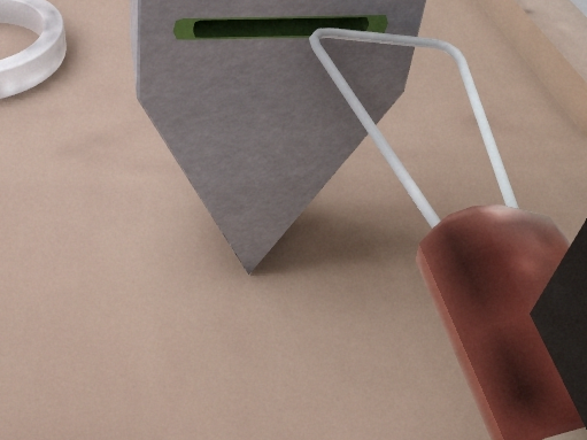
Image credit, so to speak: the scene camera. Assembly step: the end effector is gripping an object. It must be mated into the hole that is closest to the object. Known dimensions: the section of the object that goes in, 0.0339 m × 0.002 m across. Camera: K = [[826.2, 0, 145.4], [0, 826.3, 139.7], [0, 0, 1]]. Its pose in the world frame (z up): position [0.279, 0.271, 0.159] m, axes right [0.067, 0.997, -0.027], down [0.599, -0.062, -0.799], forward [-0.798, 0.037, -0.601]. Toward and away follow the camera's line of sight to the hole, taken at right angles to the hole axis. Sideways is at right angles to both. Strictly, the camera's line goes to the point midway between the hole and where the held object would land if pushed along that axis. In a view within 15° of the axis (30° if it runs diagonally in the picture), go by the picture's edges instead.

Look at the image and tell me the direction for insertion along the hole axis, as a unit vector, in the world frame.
[-1.00, 0.00, 0.00]
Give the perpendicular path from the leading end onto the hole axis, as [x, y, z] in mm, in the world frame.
[0.0, -20.1, 1.7]
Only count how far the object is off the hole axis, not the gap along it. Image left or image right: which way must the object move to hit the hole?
Image left
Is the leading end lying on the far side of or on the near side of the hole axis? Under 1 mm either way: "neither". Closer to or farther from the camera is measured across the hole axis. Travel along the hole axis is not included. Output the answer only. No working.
Far side
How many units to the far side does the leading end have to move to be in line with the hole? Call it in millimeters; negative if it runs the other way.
-11.0
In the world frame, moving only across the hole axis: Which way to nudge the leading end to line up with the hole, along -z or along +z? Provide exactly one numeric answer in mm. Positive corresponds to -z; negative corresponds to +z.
-1.7
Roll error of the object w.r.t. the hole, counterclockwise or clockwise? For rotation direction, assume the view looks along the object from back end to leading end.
Clockwise
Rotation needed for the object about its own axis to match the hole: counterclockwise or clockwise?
Counterclockwise
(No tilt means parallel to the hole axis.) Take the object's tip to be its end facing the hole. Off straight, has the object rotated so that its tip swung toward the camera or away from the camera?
Toward the camera
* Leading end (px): (381, 34)
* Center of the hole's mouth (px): (281, 27)
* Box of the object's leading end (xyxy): [312, 23, 447, 45]
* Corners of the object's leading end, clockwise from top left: (316, 23), (447, 38), (443, 45), (312, 30)
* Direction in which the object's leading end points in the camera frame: [-0.12, -0.72, 0.68]
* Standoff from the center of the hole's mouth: 2.2 mm
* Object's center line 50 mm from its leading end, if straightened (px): (477, 196)
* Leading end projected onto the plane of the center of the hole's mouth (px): (378, 29)
